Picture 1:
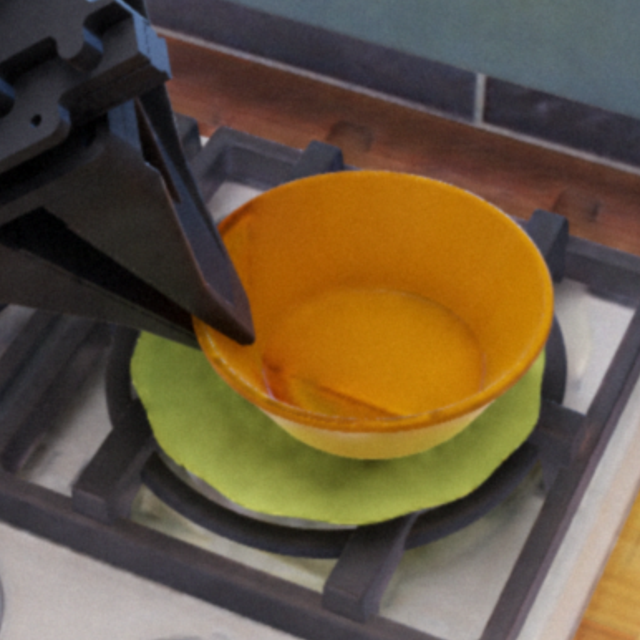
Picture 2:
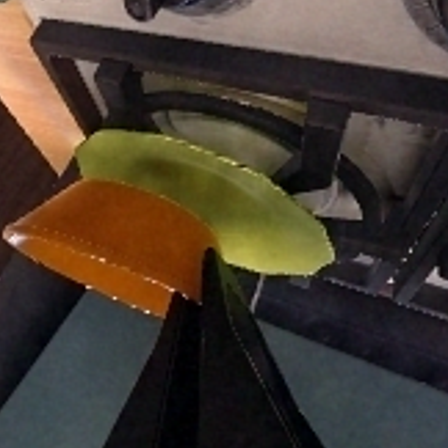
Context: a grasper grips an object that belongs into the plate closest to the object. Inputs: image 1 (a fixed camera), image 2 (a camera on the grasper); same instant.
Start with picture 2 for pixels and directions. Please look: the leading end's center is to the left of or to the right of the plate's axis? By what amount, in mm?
16.0 mm left
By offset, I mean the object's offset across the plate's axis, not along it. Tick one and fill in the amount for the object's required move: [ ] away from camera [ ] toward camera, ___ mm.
Away from camera, 8.1 mm
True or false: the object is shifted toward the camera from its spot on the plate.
True
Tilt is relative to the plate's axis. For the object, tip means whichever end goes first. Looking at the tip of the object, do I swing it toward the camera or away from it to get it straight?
Away
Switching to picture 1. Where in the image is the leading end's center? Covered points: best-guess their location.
(372, 374)
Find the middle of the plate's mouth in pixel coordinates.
(348, 349)
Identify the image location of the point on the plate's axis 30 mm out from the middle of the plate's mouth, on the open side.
(347, 262)
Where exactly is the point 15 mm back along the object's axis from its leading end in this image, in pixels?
(371, 327)
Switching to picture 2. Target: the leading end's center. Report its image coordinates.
(147, 214)
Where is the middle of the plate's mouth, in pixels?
(195, 214)
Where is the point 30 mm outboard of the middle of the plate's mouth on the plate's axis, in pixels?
(163, 288)
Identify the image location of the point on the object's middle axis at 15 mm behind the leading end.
(130, 254)
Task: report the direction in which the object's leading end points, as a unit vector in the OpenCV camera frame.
[0.34, -0.82, 0.45]
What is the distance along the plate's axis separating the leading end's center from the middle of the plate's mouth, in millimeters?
11.0
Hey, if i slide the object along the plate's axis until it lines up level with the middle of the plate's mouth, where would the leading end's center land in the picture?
(159, 188)
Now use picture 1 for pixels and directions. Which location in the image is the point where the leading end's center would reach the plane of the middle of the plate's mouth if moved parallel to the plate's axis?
(372, 405)
